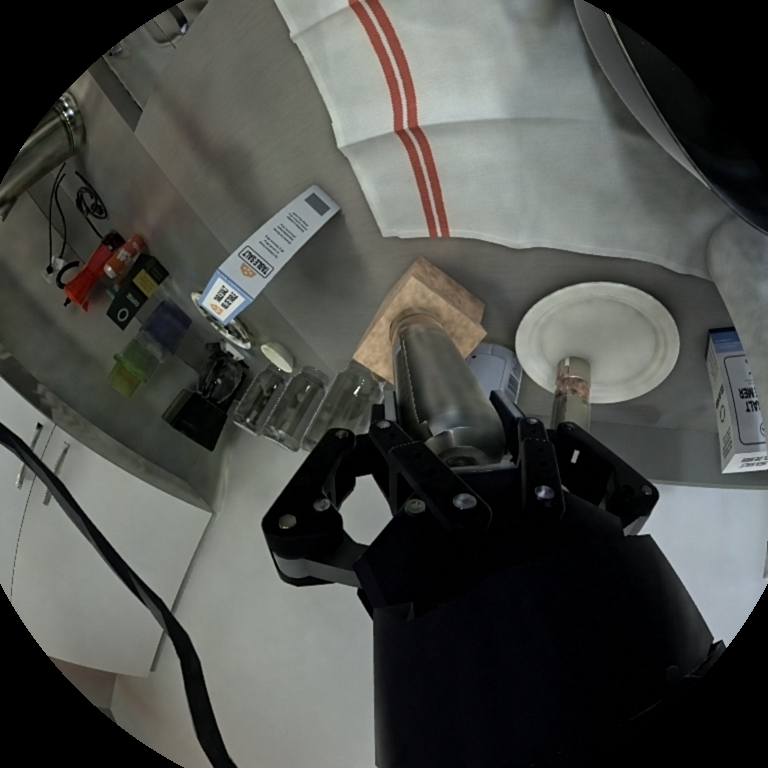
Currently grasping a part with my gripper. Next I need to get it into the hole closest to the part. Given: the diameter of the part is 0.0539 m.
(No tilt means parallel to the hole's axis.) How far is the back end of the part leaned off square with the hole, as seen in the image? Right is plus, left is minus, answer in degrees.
4.4°

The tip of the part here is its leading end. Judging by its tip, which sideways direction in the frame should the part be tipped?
Right

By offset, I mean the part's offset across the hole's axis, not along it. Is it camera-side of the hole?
Yes.

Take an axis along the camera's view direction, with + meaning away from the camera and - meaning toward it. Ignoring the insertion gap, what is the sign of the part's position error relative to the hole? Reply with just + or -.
-
